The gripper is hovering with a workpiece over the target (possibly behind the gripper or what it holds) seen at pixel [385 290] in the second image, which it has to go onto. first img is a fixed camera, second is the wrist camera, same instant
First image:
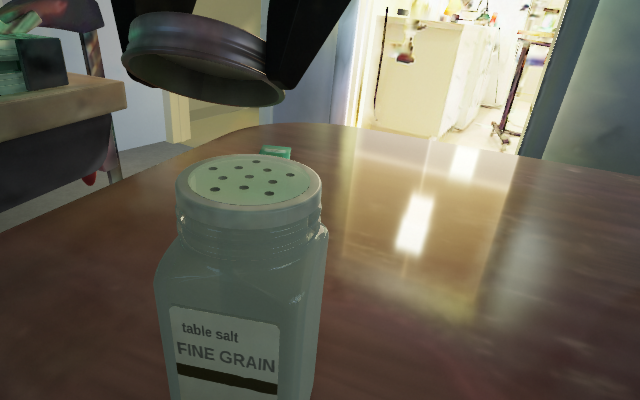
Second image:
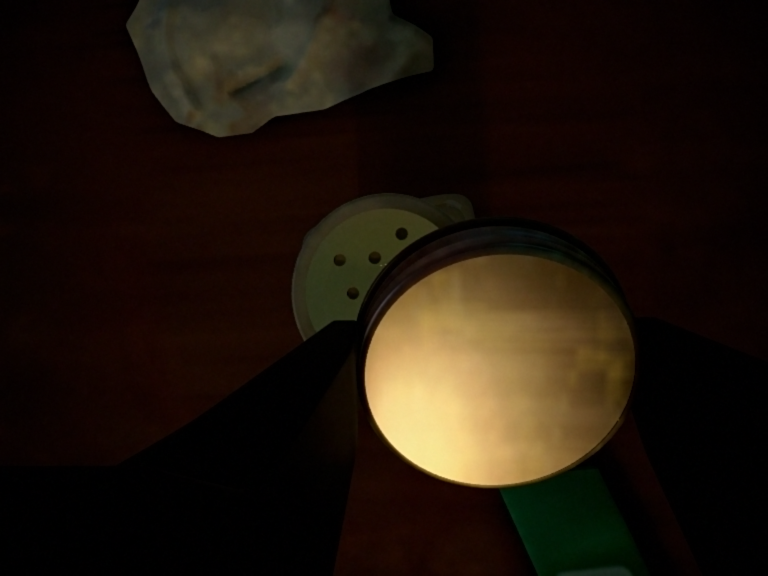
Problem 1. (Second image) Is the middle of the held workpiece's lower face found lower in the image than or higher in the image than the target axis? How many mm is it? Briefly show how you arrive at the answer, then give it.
Leading end at (490, 345), target at (385, 290)
Gap along the axis ≈ 20.1 mm
Pushed straight on, it lands at (489, 341)
Its miss has a component of 51.0 px toward the bottom of the picture
Scale that way ≈ 5.08 px/mm
Offset = 51.0 / 5.08 = 10.0 mm
Answer: Lower, 10.0 mm
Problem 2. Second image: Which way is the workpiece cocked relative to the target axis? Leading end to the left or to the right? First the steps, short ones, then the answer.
Leading end at (490, 345)
10 mm back along its center line: (497, 377)
If it were straight, that would be at (490, 347)
The difference has a component of 6.9 px to the right
At about 6.75 px/mm, that's 6.9 / 6.75 = 1.0 mm
Its back end leans asin(1.0 / 10) = 6° that way, so its leading end points to the left
Answer: Left
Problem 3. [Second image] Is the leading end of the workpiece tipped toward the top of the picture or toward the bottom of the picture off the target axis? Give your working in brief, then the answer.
Leading end at (490, 345)
10 mm back along its center line: (497, 377)
If it were straight, that would be at (490, 347)
The difference has a component of 30.4 px toward the bottom of the picture
At about 6.68 px/mm, that's 30.4 / 6.68 = 4.6 mm
Its back end leans asin(4.6 / 10) = 27° that way, so its leading end points toward the top of the picture
Answer: Up
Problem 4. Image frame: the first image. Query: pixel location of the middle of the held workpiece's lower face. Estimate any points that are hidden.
(207, 85)
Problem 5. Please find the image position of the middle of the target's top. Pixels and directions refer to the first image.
(250, 177)
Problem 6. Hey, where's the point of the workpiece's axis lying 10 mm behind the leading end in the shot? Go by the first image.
(212, 51)
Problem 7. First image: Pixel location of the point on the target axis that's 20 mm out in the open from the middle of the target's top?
(249, 103)
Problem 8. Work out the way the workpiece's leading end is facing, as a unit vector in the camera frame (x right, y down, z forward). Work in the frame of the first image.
[-0.15, 0.99, -0.02]
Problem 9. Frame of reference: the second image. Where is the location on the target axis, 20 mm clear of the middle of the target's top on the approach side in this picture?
(368, 285)
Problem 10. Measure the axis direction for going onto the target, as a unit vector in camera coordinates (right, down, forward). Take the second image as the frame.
[0.15, 0.05, 0.99]
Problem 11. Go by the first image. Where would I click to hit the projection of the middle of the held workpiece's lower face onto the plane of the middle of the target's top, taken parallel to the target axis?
(210, 152)
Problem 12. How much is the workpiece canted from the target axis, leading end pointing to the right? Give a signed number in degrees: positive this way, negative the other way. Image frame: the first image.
-10
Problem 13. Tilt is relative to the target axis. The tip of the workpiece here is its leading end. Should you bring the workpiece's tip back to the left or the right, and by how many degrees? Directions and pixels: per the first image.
The right, 10°
